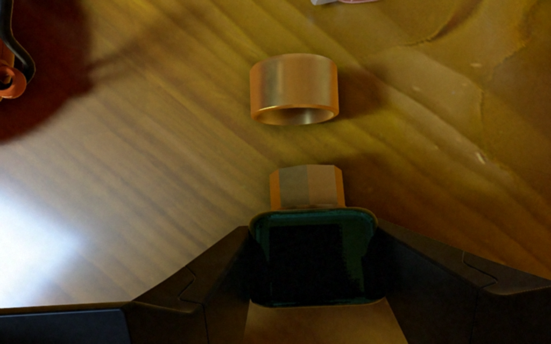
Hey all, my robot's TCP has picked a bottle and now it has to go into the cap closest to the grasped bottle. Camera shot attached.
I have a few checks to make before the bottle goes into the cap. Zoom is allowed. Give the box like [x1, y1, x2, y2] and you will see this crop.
[150, 0, 480, 330]
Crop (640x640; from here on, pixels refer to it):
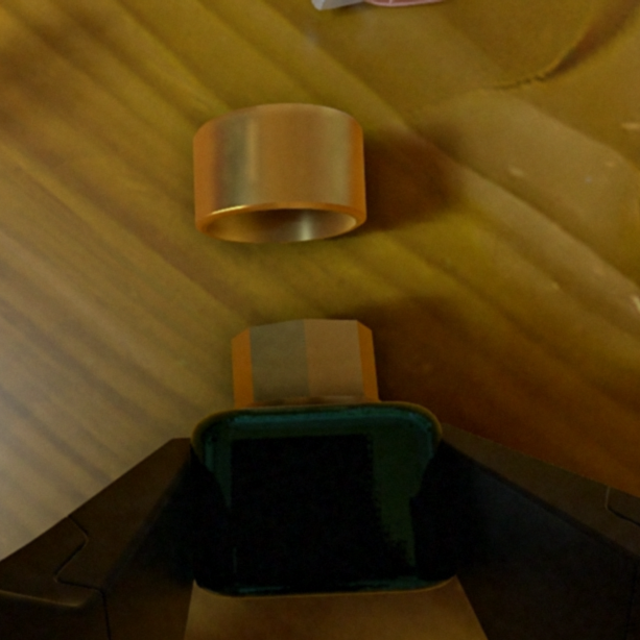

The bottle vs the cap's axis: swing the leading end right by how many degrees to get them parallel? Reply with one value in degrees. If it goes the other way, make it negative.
1

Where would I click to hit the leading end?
[300, 333]

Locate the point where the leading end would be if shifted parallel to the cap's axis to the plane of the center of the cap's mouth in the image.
[297, 230]

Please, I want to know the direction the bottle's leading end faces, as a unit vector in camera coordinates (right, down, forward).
[-0.04, -0.97, 0.24]

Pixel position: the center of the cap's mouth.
[280, 227]

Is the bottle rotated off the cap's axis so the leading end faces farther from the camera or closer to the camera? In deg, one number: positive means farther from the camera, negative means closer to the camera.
11

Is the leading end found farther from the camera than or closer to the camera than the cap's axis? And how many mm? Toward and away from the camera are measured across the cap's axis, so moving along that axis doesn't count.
2.9 mm farther

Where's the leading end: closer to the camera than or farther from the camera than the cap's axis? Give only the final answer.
Farther

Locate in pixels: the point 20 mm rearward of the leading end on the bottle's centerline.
[308, 443]

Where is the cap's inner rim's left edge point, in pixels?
[205, 231]

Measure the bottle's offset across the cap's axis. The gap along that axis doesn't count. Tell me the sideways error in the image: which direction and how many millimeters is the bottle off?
Right, 3.0 mm
